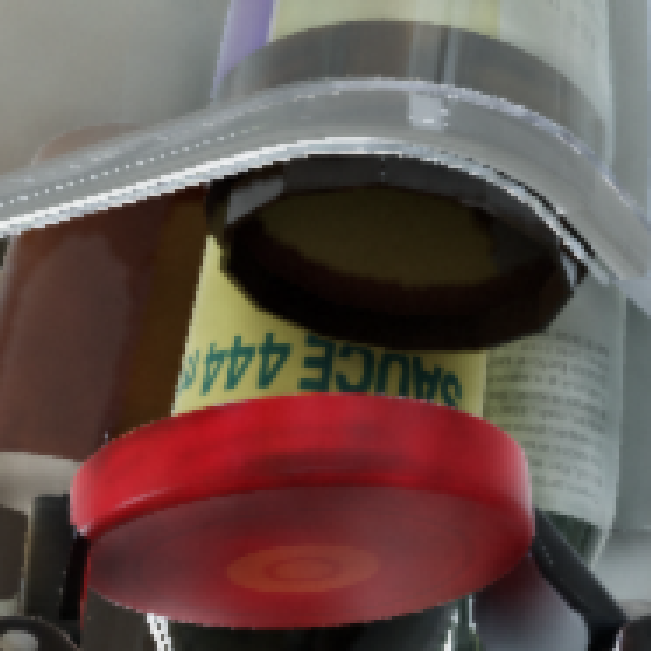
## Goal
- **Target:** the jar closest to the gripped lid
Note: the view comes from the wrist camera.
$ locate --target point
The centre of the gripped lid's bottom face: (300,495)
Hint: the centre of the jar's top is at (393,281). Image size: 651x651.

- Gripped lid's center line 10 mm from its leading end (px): (303,563)
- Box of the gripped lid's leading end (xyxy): [70, 390, 526, 567]
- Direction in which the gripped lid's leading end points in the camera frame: [0.03, -0.86, 0.50]
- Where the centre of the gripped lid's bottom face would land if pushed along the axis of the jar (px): (336,249)
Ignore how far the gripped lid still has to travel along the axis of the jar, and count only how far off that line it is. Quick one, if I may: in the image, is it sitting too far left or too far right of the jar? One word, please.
left
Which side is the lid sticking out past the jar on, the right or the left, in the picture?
left
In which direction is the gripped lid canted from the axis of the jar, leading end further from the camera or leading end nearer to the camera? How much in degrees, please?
6.4 degrees further
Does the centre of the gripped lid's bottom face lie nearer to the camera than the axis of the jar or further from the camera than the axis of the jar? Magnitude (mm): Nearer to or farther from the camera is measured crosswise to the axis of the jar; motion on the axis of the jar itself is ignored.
8 mm nearer
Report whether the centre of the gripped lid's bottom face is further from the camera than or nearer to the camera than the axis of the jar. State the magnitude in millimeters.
8 mm nearer
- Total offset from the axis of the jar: 13 mm
